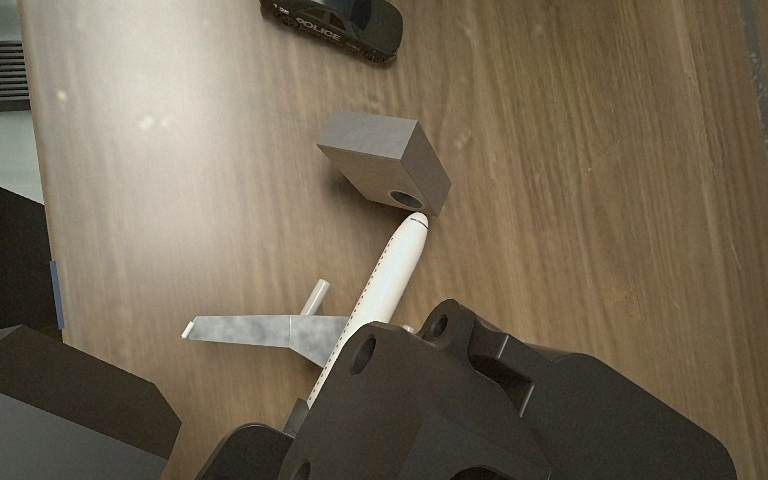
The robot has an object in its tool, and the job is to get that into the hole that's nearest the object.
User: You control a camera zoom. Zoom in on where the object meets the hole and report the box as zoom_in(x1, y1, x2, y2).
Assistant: zoom_in(330, 150, 500, 320)
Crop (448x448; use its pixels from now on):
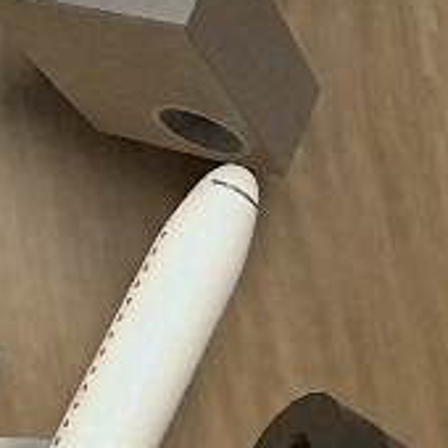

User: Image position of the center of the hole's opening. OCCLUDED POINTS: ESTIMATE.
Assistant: x=200, y=131

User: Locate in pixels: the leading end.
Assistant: x=242, y=167

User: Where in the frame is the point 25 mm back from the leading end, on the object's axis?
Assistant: x=181, y=293

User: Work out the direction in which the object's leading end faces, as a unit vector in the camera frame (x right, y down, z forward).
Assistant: [0.43, -0.85, 0.29]

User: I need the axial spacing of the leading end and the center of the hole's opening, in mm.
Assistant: 3.6

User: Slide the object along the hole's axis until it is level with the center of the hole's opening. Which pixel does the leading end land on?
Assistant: x=250, y=149

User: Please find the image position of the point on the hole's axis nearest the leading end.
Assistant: x=192, y=149

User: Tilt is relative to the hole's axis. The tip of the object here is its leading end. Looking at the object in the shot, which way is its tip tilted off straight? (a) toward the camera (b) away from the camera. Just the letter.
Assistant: b

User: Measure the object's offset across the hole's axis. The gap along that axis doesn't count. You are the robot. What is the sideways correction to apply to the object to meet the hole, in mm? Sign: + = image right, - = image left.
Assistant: -9.2 mm

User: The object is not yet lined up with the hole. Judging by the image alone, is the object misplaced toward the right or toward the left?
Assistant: Toward the right

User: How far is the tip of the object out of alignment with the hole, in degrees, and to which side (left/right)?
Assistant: 3 degrees, right

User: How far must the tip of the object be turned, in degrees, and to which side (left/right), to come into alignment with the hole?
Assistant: 3 degrees, left
